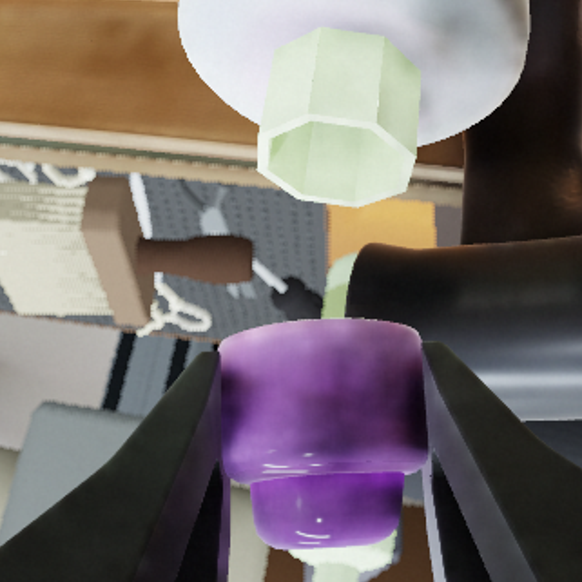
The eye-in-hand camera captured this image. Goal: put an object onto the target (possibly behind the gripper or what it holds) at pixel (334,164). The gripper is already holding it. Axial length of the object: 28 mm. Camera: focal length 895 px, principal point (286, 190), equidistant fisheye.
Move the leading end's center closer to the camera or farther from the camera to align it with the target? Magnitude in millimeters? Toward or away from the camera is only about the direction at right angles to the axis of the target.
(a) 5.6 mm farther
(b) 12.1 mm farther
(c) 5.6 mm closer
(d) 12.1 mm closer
d
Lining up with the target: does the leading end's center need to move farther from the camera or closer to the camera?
Closer
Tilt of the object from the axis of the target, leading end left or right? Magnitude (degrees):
11 degrees left
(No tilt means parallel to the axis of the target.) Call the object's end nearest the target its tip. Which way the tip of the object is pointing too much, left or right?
It points too much to the left.
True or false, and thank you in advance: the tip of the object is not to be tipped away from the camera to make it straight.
False
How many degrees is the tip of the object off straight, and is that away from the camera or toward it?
10°, toward the camera
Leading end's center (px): (319, 341)
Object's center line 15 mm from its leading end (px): (325, 451)
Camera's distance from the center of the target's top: 12.0 cm
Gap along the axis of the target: 20.5 mm
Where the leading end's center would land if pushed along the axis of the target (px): (336, 211)
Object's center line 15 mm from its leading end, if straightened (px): (303, 447)
